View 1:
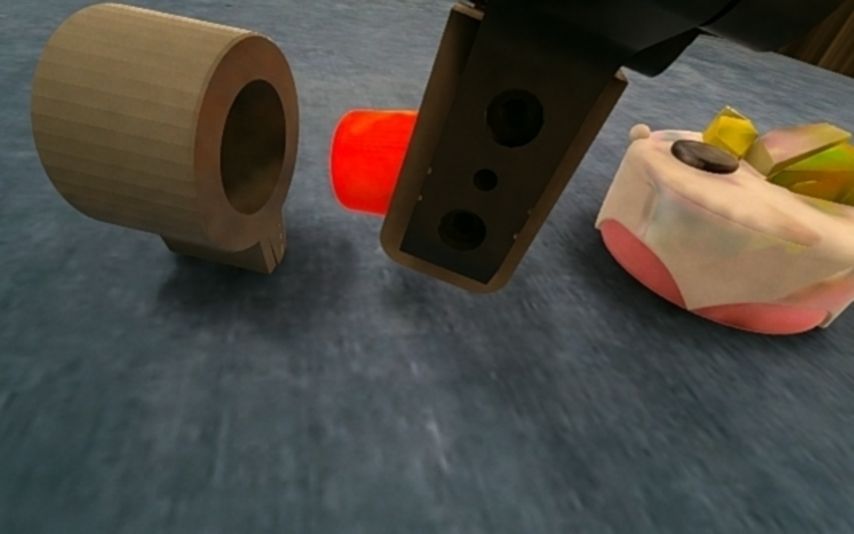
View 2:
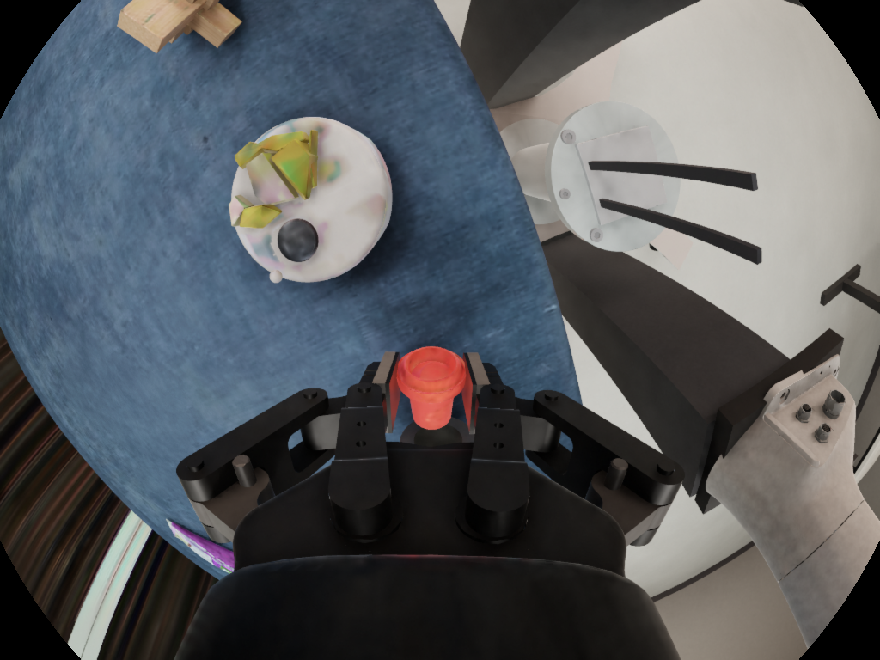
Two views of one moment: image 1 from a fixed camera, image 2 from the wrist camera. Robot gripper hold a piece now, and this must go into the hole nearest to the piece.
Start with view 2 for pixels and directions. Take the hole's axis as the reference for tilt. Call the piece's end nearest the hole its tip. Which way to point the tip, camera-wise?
Toward the camera.
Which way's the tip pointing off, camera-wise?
Away from the camera.
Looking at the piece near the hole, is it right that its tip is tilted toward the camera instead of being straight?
No
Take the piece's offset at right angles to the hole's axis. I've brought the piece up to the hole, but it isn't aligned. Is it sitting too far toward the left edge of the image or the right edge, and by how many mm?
The left edge, 3.1 mm
